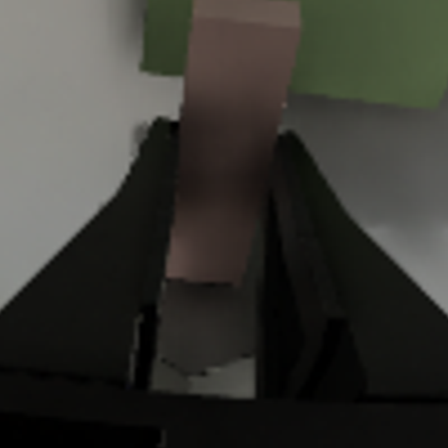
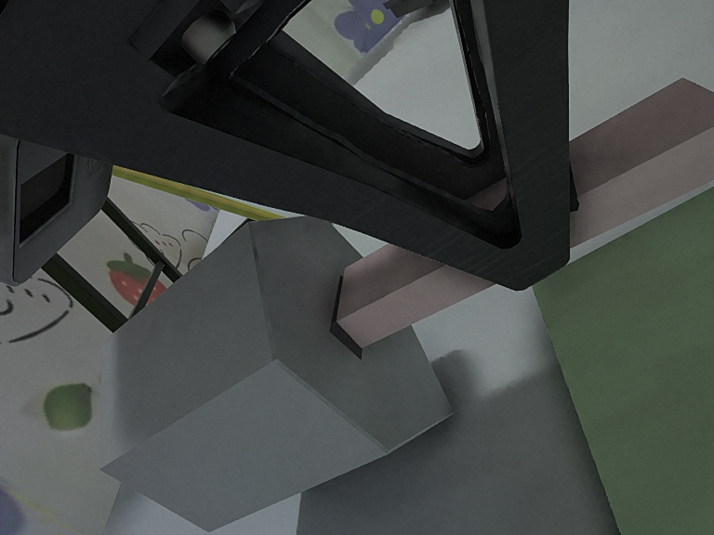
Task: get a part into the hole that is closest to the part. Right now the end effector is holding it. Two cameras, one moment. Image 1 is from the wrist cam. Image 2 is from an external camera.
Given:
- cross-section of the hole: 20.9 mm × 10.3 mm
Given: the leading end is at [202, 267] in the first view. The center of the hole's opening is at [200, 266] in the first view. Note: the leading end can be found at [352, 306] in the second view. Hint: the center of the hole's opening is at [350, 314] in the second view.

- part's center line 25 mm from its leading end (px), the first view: [214, 198]
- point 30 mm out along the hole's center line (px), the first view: [215, 192]
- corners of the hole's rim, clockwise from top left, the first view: [160, 244], [242, 253], [241, 287], [156, 278]
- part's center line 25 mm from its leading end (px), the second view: [449, 255]
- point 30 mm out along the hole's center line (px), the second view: [460, 246]
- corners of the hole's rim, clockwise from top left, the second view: [340, 274], [367, 300], [361, 360], [329, 331]
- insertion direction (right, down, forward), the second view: [-0.75, 0.51, 0.42]
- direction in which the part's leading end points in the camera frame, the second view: [-0.81, 0.45, 0.38]
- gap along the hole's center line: 2.3 mm
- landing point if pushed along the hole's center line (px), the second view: [345, 310]
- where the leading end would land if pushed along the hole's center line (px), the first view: [201, 272]
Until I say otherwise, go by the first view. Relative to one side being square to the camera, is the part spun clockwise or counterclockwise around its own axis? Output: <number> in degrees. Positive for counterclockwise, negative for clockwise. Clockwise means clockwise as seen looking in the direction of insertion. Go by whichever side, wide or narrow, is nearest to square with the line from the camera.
6
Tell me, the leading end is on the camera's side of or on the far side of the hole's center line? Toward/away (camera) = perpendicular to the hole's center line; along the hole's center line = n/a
camera's side
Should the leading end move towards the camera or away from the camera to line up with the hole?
away
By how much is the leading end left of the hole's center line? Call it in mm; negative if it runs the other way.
-0.5
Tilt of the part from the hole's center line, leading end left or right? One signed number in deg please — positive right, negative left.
1
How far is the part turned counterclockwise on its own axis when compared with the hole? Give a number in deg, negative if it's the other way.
1
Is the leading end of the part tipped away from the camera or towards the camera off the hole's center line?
towards
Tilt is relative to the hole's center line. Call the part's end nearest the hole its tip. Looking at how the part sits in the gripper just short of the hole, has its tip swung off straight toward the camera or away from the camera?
Its tip has swung 5° toward the camera.
